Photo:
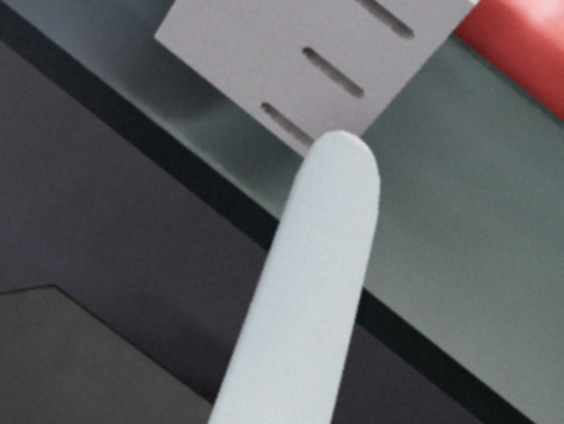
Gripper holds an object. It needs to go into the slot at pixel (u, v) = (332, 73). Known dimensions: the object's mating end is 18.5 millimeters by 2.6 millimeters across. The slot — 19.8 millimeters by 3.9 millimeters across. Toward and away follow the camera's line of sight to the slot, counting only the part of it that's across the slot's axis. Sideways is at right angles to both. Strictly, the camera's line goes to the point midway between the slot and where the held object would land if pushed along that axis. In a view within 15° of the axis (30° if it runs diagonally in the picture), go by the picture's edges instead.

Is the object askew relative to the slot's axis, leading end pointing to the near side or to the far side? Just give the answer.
Far side
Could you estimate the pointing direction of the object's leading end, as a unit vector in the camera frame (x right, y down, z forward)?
[0.16, -0.46, 0.88]
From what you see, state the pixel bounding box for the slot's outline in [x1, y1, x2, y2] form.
[301, 47, 364, 98]
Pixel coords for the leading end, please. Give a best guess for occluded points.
(352, 138)
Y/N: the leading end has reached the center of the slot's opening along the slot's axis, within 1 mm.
No
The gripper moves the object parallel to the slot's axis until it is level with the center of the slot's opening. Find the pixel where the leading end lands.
(378, 102)
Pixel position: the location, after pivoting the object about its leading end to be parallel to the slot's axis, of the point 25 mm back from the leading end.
(309, 201)
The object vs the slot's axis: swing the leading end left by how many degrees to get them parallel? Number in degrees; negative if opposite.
-11
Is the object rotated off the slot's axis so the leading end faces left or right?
Left
